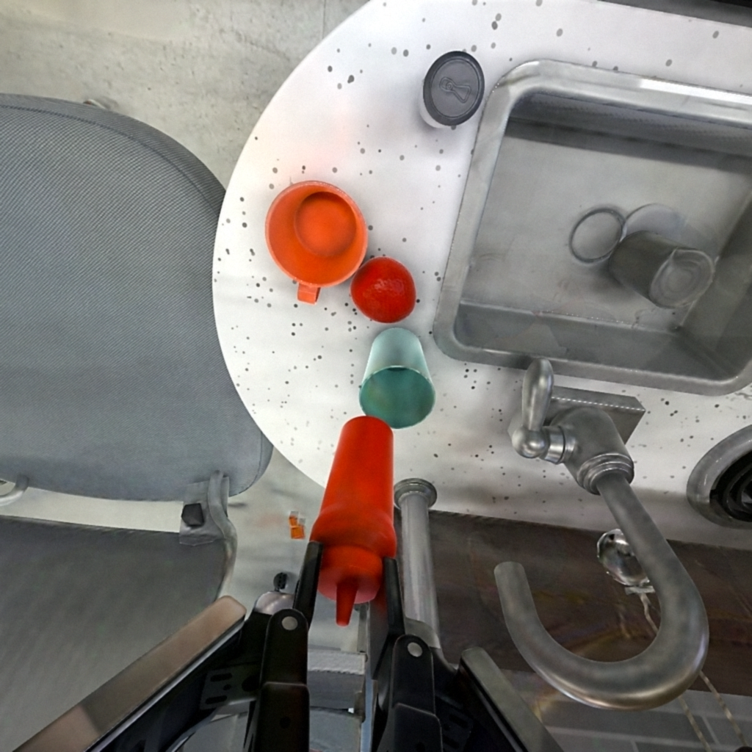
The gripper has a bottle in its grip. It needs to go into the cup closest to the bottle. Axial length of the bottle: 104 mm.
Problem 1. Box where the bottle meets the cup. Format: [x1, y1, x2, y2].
[180, 320, 560, 700]
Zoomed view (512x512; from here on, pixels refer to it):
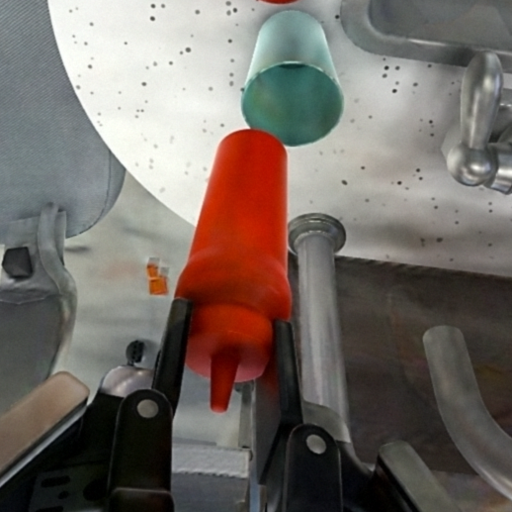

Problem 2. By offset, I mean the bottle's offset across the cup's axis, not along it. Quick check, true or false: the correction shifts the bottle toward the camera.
True
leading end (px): (252, 155)
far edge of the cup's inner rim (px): (289, 145)
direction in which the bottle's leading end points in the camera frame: [0.07, -0.53, 0.85]

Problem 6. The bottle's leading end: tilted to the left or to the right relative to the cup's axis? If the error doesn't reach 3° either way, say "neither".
neither

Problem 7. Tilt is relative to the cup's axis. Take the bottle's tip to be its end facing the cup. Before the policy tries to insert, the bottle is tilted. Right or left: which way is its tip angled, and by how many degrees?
Right, 1.7 degrees
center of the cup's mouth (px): (292, 106)
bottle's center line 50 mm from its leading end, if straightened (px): (244, 246)
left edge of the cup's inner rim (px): (243, 104)
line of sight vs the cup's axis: 34.4°
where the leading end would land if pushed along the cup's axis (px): (255, 119)

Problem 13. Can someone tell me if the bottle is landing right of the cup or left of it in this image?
It's landing left of it.
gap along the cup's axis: 26.3 mm

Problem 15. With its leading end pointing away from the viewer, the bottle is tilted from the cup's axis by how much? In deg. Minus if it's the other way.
-0.9

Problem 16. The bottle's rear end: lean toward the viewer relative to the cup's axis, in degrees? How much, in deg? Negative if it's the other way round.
-0.9
